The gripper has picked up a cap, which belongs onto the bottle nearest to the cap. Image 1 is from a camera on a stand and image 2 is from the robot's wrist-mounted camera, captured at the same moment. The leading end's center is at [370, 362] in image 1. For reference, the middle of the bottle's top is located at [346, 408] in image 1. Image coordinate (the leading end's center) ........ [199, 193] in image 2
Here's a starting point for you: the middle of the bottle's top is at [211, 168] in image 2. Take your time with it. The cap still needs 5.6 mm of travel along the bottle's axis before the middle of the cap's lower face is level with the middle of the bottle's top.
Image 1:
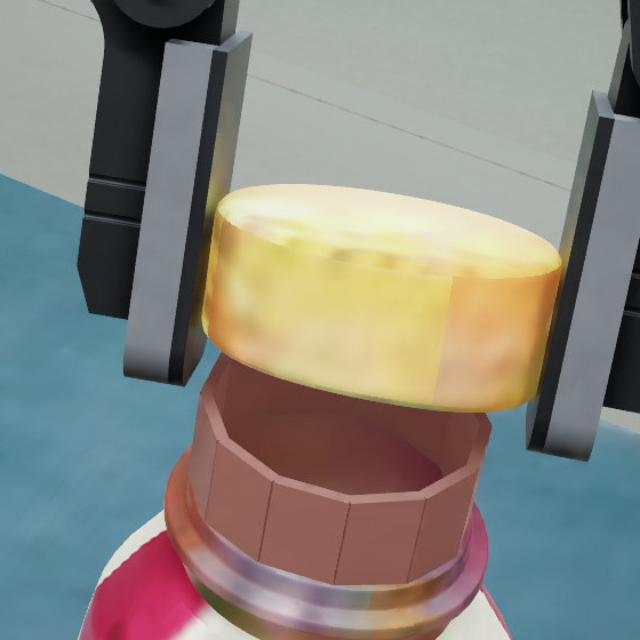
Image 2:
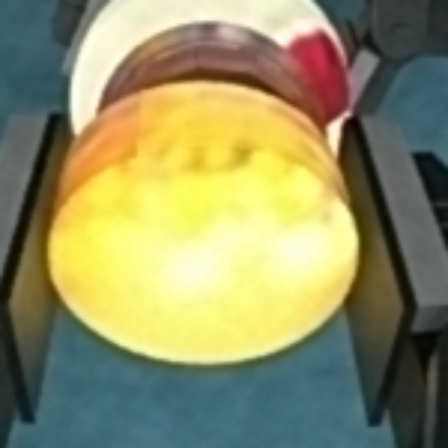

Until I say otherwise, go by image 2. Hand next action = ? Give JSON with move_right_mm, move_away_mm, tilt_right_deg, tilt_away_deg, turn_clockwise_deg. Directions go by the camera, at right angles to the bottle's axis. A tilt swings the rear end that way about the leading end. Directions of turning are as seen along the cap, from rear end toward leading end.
{"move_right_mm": 1.7, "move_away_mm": -2.0, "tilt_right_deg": -1, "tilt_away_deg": -18, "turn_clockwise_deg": 0}
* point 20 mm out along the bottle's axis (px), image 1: [373, 261]
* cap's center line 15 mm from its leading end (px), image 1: [392, 233]
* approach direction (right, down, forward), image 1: [-0.11, 0.80, 0.58]
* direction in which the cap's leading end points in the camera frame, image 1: [-0.14, 0.94, 0.30]
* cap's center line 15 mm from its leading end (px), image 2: [200, 267]
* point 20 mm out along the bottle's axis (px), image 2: [212, 218]
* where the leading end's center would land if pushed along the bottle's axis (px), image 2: [199, 180]
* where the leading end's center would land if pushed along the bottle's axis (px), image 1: [363, 401]

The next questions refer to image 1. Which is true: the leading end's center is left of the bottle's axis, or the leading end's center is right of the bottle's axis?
right

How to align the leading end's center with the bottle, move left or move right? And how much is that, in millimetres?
left, 2 mm
